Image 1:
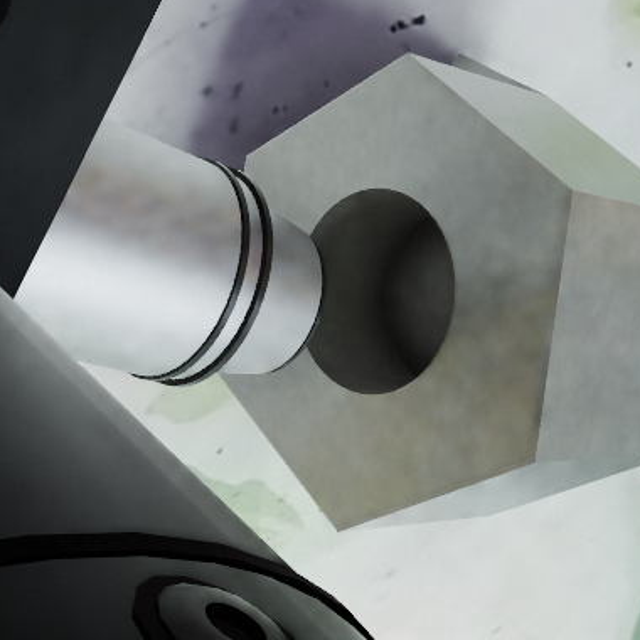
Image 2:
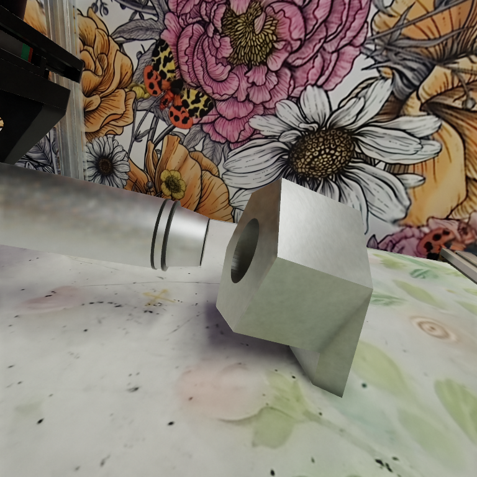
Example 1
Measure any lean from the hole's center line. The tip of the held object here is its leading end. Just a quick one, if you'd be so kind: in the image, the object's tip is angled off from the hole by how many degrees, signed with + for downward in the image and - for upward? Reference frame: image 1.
+10°
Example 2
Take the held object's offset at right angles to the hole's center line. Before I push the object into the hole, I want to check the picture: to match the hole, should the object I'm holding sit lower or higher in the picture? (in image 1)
higher
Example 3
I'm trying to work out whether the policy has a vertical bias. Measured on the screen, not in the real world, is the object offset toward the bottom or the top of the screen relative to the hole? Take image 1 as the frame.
Bottom
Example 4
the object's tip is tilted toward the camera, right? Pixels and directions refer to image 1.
yes
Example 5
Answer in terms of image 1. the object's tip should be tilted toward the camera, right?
no
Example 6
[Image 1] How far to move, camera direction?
2.5 mm toward the camera.
